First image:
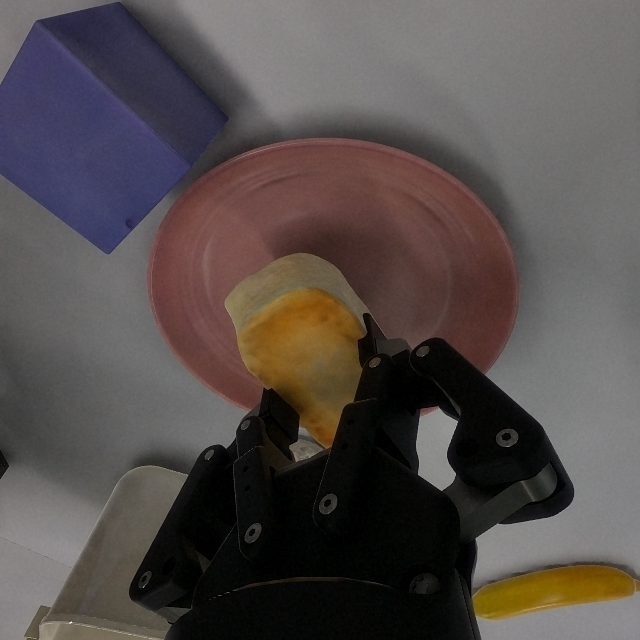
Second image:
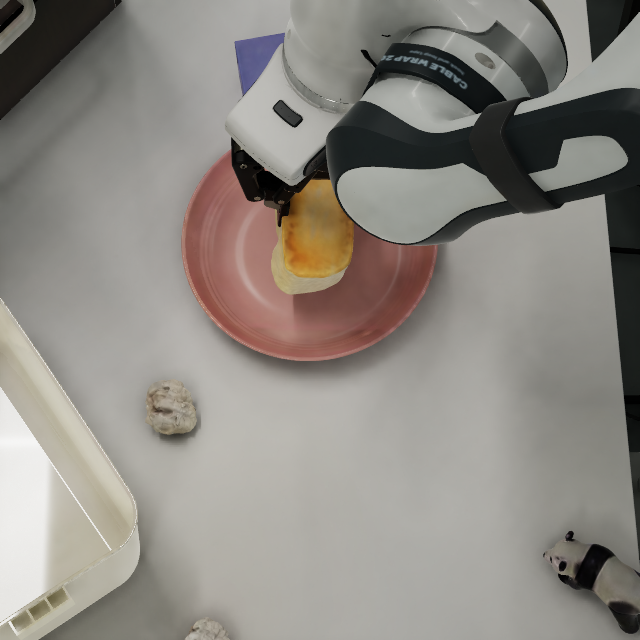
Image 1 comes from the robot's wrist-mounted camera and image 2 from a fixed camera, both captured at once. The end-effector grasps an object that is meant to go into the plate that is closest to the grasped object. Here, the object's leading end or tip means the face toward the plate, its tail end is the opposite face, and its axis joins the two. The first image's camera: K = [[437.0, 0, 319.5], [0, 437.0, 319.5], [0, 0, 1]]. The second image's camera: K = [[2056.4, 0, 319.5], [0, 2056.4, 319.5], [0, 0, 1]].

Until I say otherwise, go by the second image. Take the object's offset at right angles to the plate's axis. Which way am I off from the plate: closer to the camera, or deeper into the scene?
Deeper into the scene.
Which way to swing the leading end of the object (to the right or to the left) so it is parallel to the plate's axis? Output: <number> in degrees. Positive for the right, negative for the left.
10
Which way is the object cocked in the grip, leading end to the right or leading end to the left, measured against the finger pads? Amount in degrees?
Left, 2°
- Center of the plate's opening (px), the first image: (328, 323)
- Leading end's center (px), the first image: (325, 342)
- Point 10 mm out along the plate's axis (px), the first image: (327, 336)
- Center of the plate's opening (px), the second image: (309, 239)
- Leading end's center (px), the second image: (308, 229)
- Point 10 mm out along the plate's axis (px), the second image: (308, 234)
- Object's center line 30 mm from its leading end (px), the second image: (314, 214)
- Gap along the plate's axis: 16 mm
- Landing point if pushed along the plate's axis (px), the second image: (309, 237)
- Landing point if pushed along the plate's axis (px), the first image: (327, 322)
